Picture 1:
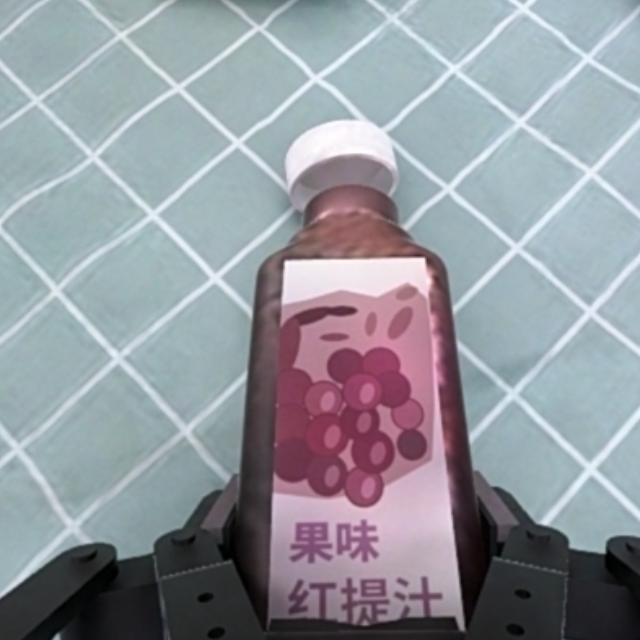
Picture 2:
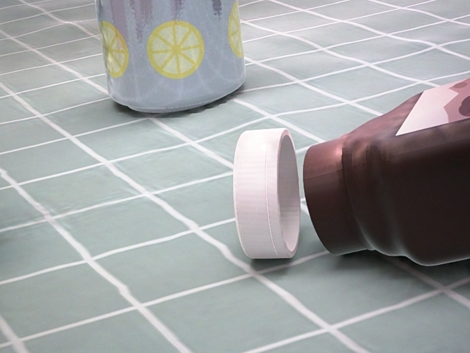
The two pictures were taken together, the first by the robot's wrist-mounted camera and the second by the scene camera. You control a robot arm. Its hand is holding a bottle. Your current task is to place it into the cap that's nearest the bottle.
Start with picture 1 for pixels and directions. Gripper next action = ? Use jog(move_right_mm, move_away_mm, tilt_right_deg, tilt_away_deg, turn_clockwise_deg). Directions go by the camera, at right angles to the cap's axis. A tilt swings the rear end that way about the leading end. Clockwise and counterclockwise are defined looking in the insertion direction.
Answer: jog(-0.3, -3.0, 6, 15, 0)
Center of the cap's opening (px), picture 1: (344, 189)
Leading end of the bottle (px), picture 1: (350, 222)
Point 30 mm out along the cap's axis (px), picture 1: (357, 264)
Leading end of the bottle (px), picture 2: (326, 199)
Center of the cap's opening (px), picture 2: (289, 192)
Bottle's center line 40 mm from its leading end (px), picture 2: (448, 171)
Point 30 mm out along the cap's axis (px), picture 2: (384, 189)
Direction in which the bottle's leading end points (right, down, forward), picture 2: [-0.88, 0.22, 0.42]
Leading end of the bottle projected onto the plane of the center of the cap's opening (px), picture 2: (290, 201)
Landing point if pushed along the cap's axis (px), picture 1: (345, 194)
